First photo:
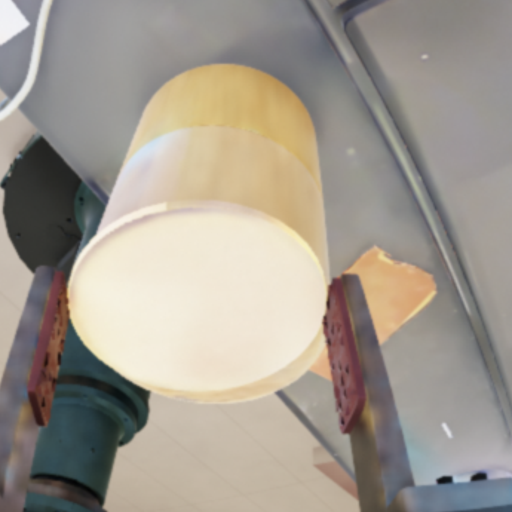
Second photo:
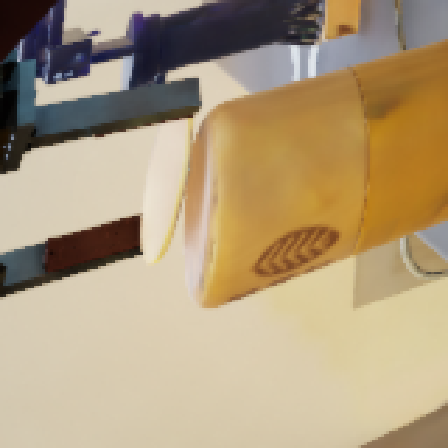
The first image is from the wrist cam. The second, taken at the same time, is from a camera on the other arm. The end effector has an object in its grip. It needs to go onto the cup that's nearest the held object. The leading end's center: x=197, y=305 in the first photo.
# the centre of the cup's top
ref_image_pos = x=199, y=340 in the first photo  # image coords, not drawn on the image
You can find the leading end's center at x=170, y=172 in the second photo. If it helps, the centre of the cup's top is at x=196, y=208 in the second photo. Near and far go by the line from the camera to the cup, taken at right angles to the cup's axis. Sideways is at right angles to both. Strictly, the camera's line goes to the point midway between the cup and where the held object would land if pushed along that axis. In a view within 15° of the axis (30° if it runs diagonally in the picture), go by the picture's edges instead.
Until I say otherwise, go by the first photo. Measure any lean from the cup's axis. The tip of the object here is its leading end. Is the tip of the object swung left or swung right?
It's swung left.
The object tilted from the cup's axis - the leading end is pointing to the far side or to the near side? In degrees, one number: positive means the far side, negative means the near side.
2
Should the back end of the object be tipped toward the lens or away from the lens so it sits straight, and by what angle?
Away from the lens, 2°
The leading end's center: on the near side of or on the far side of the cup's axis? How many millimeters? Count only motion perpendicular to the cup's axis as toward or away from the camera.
near side, 25.0 mm
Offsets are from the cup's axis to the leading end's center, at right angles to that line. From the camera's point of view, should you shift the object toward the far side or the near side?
The far side
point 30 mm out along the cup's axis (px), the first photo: x=187, y=417
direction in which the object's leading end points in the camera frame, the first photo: [0.05, -0.65, 0.75]
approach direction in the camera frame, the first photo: [0.17, -0.67, 0.73]
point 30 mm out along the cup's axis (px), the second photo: x=117, y=234
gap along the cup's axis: 8.8 mm
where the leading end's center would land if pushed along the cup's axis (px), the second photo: x=192, y=165
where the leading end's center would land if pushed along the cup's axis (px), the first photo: x=200, y=284
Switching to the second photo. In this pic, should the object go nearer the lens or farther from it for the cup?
Nearer
